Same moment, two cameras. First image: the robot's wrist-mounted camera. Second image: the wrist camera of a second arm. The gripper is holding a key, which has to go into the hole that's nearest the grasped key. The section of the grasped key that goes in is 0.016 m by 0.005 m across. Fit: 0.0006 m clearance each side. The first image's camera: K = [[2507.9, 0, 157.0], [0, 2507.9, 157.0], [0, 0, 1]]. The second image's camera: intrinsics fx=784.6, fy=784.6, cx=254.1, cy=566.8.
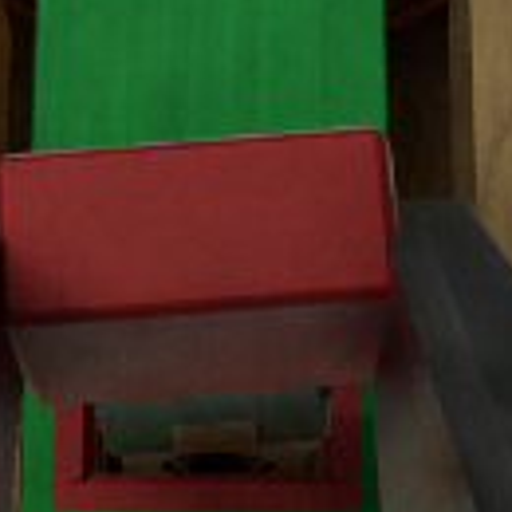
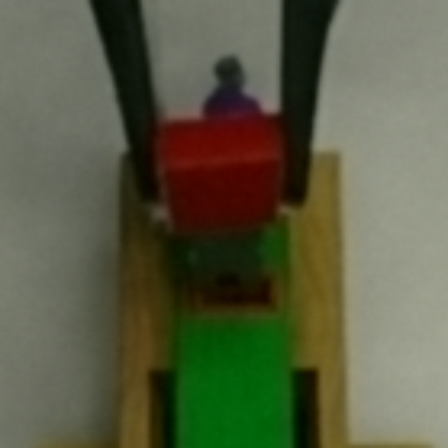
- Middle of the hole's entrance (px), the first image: (206, 432)
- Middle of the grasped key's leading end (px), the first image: (217, 425)
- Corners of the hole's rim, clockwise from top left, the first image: (90, 390), (323, 389), (324, 475), (88, 475)
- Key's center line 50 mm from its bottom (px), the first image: (195, 232)
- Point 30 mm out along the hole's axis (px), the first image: (184, 314)
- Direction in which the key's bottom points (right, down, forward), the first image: [0.05, 0.31, 0.95]
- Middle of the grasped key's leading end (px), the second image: (228, 287)
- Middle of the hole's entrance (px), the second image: (232, 292)
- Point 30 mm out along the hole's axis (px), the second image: (231, 225)
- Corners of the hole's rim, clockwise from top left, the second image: (196, 279), (268, 279), (269, 304), (196, 305)
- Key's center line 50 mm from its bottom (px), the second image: (218, 146)
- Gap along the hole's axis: 2.2 mm
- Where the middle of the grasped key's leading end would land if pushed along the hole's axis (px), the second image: (228, 292)
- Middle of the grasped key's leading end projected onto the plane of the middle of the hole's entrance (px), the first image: (218, 433)
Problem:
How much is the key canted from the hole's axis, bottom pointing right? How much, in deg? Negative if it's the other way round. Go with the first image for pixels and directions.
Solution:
-1.0
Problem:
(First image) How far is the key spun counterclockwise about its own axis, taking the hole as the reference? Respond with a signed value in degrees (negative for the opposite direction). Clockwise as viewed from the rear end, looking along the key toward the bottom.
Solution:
4.6
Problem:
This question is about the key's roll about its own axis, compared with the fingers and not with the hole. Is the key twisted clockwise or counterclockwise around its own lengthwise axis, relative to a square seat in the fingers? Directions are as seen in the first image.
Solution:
Counterclockwise
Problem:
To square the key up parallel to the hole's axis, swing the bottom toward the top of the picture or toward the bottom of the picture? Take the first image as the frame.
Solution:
Down
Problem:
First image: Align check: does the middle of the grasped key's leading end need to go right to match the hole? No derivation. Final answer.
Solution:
No
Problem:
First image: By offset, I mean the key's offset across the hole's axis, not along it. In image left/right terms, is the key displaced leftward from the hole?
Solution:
No
